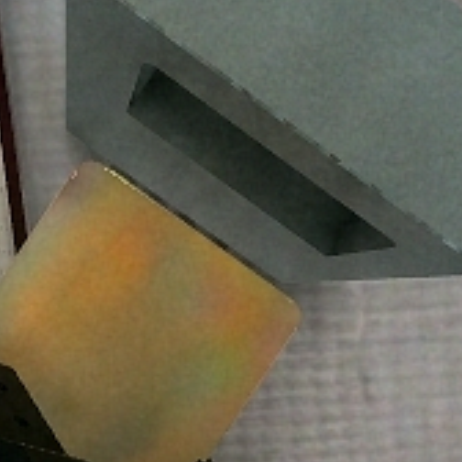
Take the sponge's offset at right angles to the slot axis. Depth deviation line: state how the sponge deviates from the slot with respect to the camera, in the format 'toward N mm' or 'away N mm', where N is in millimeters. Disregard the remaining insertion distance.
away 5 mm
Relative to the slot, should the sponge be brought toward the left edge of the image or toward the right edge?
It should be brought toward the right edge.
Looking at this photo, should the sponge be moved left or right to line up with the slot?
It should be moved right.
